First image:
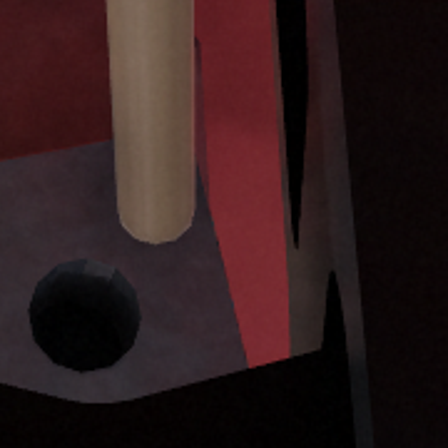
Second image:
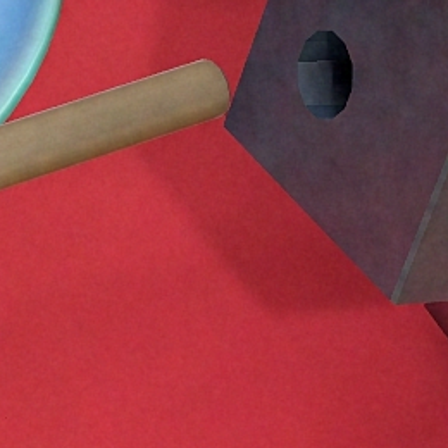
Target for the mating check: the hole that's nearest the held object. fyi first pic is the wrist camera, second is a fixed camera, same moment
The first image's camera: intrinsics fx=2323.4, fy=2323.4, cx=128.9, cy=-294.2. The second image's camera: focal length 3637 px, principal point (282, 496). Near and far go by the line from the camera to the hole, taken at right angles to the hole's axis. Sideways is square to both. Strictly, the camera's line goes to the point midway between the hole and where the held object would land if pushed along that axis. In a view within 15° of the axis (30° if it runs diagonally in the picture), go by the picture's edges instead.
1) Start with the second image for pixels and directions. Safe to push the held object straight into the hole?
No. Swing the held object's back end 14 degrees up in the image and 4 degrees toward the camera, pivoting on its leading end. Shift the held object 8.9 mm toward the camera. Then guide it straight in.
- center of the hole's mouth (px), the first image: (84, 314)
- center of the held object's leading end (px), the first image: (156, 211)
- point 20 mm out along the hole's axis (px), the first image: (105, 257)
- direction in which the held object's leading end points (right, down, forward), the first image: [0.02, 0.65, 0.76]
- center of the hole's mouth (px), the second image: (324, 74)
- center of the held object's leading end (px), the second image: (215, 86)
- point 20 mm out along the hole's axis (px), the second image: (180, 78)
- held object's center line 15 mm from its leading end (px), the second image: (104, 123)
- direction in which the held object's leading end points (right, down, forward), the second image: [0.81, -0.32, 0.50]
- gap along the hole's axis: 8.7 mm
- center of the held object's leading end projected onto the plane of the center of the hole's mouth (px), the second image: (276, 85)
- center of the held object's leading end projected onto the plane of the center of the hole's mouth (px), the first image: (145, 237)
